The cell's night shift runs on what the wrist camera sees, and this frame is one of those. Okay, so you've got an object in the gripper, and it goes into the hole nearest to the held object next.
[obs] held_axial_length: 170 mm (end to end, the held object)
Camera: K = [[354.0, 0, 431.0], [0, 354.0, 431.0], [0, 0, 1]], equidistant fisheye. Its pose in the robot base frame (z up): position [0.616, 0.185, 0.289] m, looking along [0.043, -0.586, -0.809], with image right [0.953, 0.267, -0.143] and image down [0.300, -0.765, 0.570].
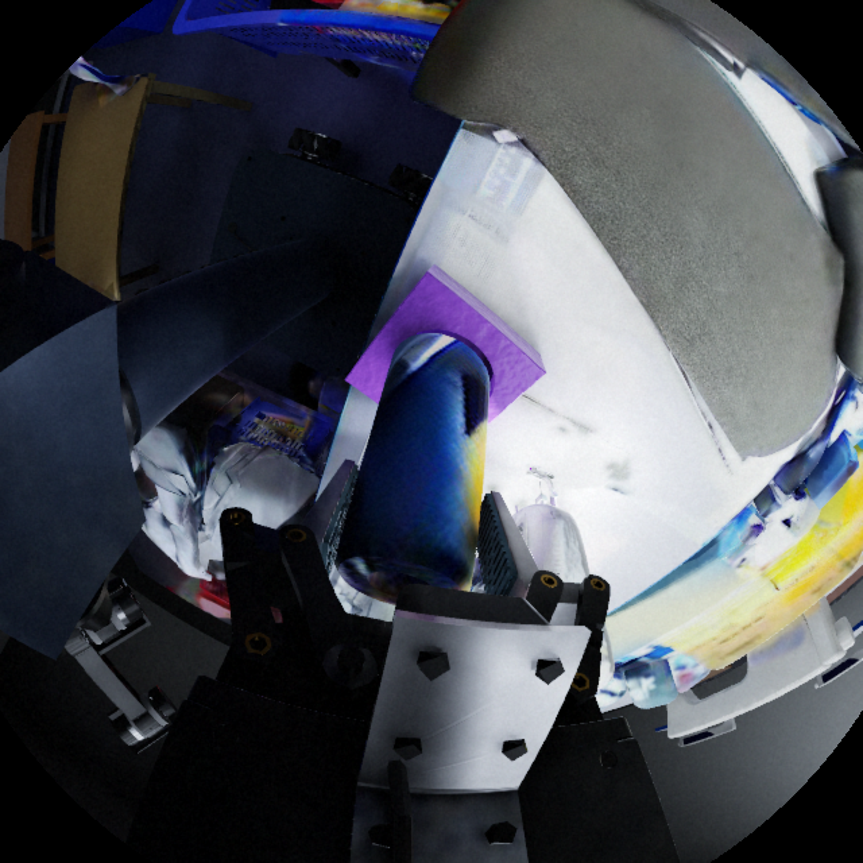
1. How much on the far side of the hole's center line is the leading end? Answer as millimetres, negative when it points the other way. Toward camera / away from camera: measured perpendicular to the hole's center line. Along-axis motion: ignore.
-3.2
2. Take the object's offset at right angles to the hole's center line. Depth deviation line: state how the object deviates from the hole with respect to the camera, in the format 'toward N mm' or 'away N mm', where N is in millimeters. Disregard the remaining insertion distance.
toward 3.2 mm
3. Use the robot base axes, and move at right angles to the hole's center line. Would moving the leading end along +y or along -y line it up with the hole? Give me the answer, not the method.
-y
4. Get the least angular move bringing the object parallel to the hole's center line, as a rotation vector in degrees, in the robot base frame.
[-3, -5, 0]
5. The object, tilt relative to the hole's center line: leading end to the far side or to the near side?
Near side
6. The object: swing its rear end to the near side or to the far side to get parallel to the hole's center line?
Near side
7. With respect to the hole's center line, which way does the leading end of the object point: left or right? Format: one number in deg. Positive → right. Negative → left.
-4
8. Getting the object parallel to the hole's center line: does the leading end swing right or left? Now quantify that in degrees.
4° right
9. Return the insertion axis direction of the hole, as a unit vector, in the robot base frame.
[0.00, 0.00, -1.00]
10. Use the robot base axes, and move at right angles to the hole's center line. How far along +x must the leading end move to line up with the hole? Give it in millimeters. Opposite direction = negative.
4.5
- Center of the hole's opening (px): [447, 372]
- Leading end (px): [441, 373]
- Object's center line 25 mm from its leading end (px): [439, 391]
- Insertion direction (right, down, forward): [0.14, -0.57, 0.81]
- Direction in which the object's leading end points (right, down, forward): [0.08, -0.63, 0.77]
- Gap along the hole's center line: 9.7 mm
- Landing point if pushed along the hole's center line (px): [443, 367]
